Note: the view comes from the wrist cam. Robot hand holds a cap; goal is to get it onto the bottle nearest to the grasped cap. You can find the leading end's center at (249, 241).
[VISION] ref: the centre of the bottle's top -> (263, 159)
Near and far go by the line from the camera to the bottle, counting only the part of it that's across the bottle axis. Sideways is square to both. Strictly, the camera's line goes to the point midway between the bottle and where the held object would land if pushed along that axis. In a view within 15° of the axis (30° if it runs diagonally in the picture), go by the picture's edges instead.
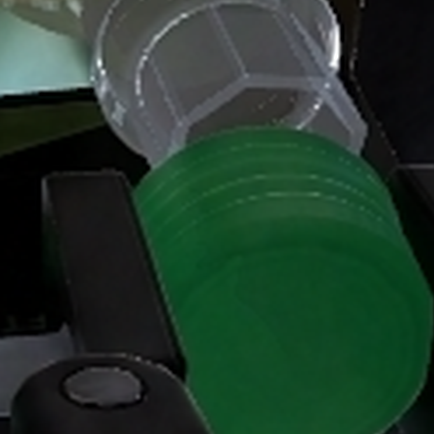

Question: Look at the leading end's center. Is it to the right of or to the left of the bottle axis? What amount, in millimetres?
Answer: 4 mm left

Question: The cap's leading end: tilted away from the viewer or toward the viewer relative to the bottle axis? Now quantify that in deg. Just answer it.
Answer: 8° away

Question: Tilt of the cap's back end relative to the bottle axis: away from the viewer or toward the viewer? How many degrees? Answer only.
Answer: 8° toward

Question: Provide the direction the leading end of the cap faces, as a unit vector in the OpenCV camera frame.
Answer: [0.02, -0.48, 0.88]

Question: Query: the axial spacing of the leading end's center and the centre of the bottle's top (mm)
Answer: 13

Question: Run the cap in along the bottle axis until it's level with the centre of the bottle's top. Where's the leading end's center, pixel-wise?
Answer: (214, 162)
